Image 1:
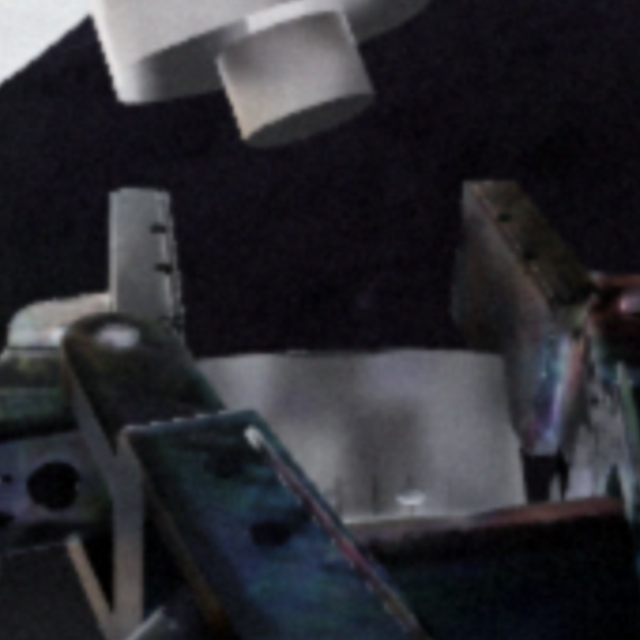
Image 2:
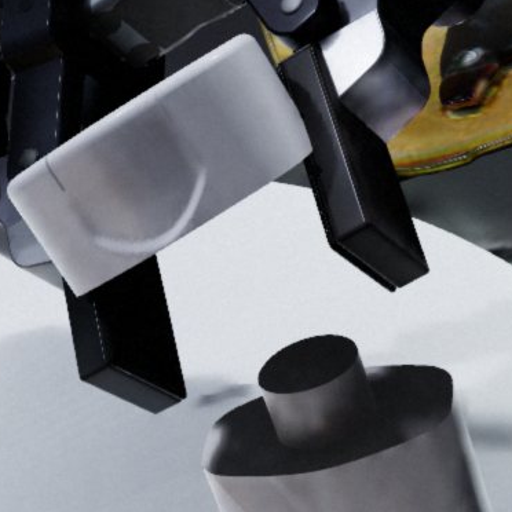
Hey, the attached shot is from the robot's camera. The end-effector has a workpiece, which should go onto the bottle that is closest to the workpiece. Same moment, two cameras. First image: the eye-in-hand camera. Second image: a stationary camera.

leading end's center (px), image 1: [329, 381]
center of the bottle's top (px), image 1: [311, 121]
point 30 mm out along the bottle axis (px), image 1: [389, 338]
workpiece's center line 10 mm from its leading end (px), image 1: [333, 456]
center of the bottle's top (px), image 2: [307, 363]
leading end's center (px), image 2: [197, 220]
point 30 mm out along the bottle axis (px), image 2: [253, 209]
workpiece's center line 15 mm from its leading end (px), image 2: [145, 141]
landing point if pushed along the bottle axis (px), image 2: [259, 388]
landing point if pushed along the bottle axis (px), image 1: [249, 149]
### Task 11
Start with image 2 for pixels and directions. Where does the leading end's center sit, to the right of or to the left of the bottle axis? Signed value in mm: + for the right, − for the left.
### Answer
-9.1
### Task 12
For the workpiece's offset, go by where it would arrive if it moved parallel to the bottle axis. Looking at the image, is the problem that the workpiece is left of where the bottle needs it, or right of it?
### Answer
It's left of it.
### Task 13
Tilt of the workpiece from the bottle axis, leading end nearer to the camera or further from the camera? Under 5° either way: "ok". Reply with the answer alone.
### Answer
nearer
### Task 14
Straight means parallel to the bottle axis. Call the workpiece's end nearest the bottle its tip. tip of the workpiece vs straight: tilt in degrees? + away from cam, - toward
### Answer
-17°
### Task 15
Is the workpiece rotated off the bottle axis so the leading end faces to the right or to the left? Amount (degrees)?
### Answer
13° right
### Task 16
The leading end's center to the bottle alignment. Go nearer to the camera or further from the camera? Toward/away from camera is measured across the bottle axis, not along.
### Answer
further
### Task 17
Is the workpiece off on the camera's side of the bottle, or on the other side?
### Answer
the camera's side
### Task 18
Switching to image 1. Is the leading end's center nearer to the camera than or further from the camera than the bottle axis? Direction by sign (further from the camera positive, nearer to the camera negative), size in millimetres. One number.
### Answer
3.2
